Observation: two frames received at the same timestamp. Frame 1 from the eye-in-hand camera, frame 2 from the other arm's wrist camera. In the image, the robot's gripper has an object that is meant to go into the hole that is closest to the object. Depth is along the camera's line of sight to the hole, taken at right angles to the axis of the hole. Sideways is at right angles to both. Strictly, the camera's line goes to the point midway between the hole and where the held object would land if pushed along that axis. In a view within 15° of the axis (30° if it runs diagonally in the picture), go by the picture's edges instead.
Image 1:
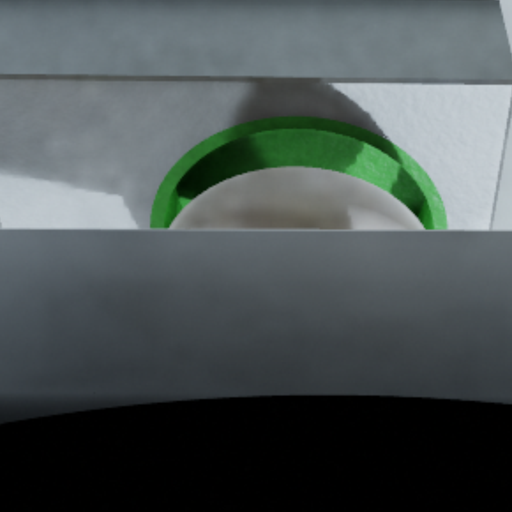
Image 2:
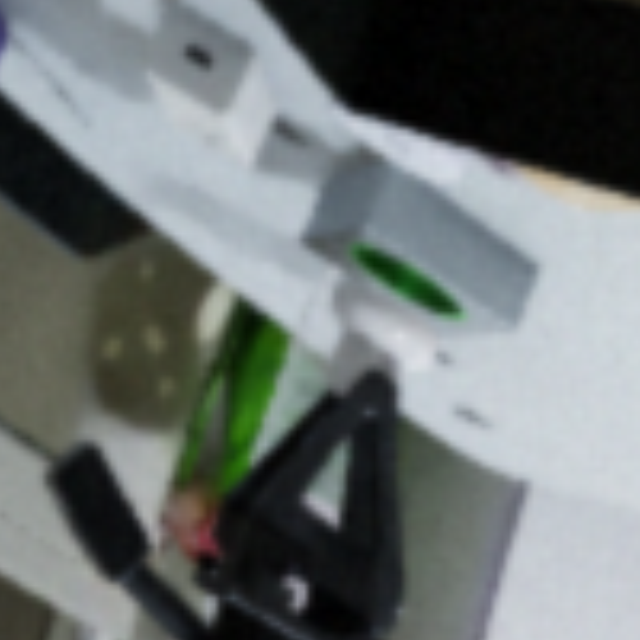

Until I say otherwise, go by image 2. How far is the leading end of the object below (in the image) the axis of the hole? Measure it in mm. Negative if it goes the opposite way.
-2.9
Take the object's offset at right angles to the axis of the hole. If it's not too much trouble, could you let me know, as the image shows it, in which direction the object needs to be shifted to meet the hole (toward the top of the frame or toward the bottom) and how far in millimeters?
Toward the bottom of the frame, 2.9 mm
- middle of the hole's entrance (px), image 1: [298, 239]
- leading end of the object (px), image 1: [298, 277]
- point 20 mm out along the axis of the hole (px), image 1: [295, 314]
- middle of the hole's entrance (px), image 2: [406, 282]
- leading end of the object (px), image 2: [388, 311]
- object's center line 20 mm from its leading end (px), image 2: [369, 360]
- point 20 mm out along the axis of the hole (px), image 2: [388, 331]
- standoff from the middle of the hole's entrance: 13.6 mm
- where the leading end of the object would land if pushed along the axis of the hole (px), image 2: [401, 278]
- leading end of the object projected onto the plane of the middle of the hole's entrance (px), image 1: [300, 227]
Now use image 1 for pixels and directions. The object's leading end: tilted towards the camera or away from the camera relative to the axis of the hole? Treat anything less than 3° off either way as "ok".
ok
